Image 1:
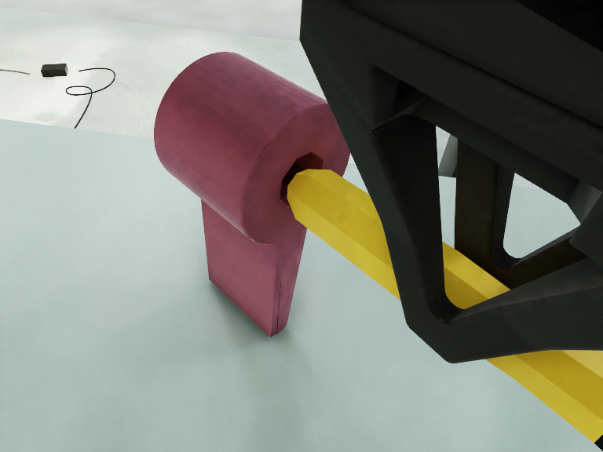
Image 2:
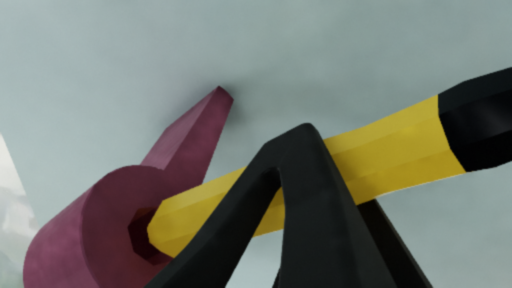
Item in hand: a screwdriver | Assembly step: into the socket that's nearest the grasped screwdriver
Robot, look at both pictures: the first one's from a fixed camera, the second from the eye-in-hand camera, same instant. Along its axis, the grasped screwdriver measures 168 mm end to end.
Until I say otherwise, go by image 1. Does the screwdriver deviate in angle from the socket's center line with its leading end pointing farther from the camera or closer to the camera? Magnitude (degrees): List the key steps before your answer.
If it were straight, the screwdriver would be seen about 59° from end-on
It's seen about 53° from end-on
Its tail end leans 59 - 53 = 6° closer to the camera, so its leading end points farther from the camera
Final answer: farther, 6 degrees
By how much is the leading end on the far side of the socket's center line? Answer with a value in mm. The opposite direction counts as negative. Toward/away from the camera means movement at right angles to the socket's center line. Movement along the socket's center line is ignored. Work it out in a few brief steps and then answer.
Image 1: leading end at [300, 186], socket at [301, 179]
Image 2: leading end at [162, 232], socket at [155, 234]
Let g be the gap along the axis, d the offset away from image 1's camera, and s the offset downward in image 1
s ≈ 1.9 mm
In image 1 it looks 0.8 mm out along the axis: 0.86 g + 0.51 d = 0.8
In image 2 it looks 0.5 mm across the axis (down is positive): -0.97 d + 0.24 s = 0.5
Solving: g = 1.0 mm, d = 0.0 mm
Final answer: 0.0
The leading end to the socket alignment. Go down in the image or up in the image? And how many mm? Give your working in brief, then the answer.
Leading end at [300, 186], socket at [301, 179]
Gap along the axis ≈ 1.0 mm
Pushed straight in, it lands at [298, 184]
Its miss has a component of 6.0 px down in the image
Scale that way ≈ 3.14 px/mm
Offset = 6.0 / 3.14 = 1.9 mm
Final answer: up, 1.9 mm
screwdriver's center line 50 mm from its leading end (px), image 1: [428, 276]
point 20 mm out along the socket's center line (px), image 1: [349, 211]
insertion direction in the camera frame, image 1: [-0.71, -0.53, 0.46]
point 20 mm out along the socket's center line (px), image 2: [192, 213]
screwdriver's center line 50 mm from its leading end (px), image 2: [277, 193]
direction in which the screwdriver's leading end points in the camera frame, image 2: [-0.73, 0.33, 0.61]
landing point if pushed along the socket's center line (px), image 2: [160, 233]
